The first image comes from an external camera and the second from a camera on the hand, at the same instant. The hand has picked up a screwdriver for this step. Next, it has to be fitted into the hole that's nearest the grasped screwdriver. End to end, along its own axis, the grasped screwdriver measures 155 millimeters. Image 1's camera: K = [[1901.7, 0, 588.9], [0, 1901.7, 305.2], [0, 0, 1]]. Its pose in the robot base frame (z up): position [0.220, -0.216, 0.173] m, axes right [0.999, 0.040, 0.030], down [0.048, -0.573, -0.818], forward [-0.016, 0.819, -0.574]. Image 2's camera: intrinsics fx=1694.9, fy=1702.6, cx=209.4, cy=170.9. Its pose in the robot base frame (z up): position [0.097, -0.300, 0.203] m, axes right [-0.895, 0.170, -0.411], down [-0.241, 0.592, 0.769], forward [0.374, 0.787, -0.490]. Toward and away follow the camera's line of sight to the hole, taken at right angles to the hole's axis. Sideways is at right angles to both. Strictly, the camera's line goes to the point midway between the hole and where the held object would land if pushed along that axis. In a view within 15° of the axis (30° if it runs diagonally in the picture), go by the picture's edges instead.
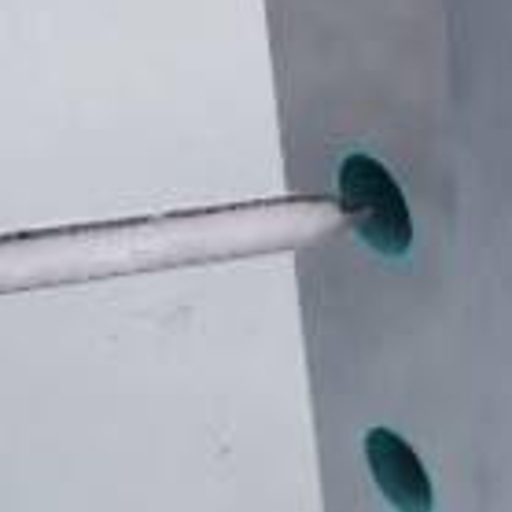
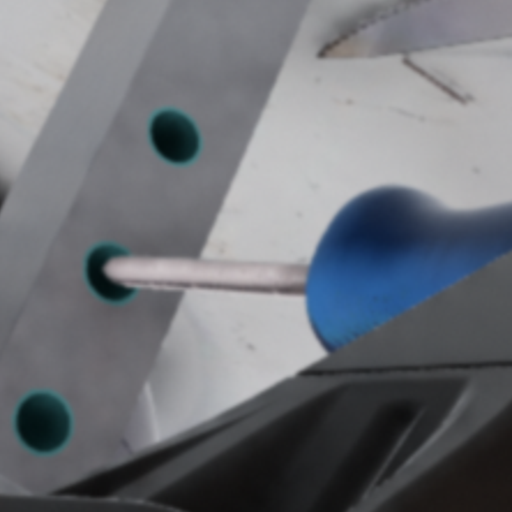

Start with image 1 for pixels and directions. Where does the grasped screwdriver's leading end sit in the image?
(368,211)
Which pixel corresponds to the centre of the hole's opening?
(374,206)
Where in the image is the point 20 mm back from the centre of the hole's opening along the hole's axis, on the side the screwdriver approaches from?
(149,306)
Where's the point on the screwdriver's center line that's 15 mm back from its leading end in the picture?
(183,235)
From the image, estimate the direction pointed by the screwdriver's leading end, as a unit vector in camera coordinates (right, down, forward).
[0.79, -0.14, 0.60]
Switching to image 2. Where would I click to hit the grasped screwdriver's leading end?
(104,269)
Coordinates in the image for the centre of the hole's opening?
(112,272)
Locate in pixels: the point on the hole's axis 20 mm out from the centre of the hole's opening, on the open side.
(176,242)
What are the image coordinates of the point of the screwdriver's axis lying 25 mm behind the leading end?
(187,275)
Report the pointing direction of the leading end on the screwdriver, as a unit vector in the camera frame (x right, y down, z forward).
[-0.50, 0.02, 0.86]
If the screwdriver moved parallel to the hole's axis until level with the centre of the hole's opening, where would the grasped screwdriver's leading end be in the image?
(98,272)
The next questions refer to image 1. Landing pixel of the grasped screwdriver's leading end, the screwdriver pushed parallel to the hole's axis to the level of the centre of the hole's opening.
(390,201)
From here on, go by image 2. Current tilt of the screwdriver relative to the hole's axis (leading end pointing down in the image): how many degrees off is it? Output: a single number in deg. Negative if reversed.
-13
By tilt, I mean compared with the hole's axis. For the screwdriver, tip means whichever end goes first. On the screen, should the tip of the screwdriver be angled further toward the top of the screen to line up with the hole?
No
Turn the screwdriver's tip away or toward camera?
toward
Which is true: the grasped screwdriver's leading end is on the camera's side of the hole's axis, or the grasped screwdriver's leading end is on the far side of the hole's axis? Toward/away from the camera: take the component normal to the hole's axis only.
Camera's side
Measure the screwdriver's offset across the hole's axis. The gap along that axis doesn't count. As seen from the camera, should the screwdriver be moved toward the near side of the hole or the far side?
far
